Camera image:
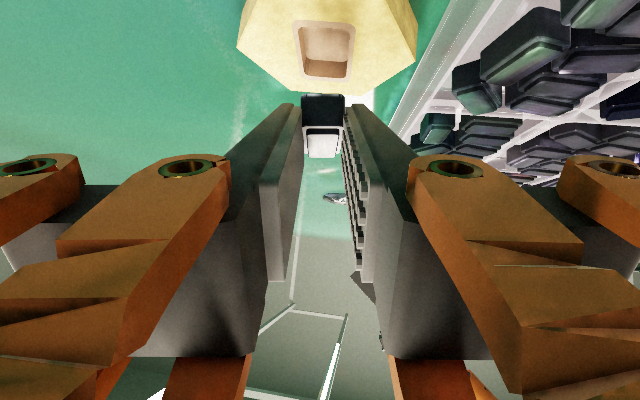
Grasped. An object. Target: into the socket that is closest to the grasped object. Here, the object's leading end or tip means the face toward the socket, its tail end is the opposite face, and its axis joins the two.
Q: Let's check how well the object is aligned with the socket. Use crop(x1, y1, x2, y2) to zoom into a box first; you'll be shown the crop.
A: crop(240, 0, 440, 200)
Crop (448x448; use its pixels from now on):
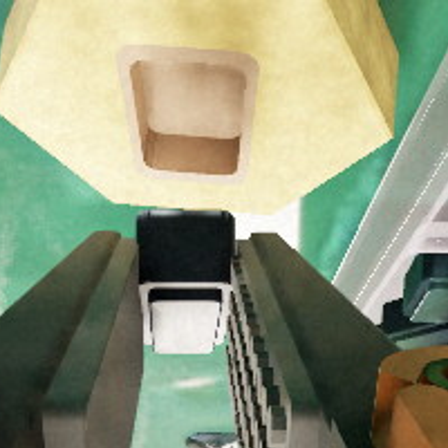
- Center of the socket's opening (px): [189, 124]
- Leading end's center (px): [183, 251]
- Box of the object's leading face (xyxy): [134, 207, 237, 286]
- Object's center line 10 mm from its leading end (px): [184, 310]
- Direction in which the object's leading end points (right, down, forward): [0.00, -0.98, 0.18]
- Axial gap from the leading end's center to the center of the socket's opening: 26 mm
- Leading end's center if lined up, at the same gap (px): [173, 264]
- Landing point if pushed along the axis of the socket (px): [200, 105]
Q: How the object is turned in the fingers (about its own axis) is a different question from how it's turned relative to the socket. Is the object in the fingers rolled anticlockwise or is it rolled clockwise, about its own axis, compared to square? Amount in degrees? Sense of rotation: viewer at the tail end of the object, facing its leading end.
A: 1° clockwise
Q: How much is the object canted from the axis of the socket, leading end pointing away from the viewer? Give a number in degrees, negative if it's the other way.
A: 2
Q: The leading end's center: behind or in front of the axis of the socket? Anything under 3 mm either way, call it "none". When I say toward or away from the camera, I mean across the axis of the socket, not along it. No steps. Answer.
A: In front
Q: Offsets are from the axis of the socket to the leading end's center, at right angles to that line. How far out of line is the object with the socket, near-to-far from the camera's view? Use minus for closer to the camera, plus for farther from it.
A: -6 mm
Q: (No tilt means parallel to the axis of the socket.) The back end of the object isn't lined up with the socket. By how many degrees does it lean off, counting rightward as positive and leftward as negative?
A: +6°
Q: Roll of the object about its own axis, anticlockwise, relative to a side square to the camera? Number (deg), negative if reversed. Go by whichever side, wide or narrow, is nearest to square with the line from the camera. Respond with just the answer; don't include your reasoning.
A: -1
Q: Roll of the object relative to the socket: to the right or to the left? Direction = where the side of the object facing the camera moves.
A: Right
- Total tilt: 7°
